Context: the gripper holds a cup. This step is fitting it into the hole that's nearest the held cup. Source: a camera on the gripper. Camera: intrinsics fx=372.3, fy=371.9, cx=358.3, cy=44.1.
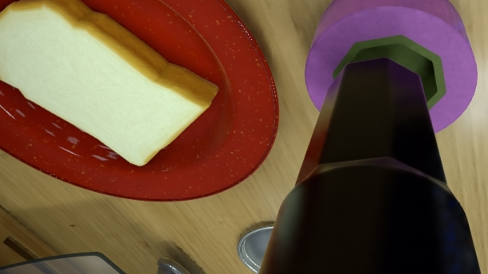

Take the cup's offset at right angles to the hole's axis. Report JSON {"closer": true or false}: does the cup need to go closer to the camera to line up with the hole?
{"closer": false}

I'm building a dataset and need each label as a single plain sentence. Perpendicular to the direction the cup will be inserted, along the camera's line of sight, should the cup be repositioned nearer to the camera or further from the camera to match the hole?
It should be repositioned further from the camera.

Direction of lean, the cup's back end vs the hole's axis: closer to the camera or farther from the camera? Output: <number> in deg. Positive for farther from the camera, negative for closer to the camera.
0
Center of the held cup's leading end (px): x=376, y=96
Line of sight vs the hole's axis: 39°
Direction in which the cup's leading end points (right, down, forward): [0.07, -0.54, 0.84]

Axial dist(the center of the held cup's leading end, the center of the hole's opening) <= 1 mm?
No
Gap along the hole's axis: 20.6 mm
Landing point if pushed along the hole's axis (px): x=377, y=73
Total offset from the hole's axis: 10.0 mm
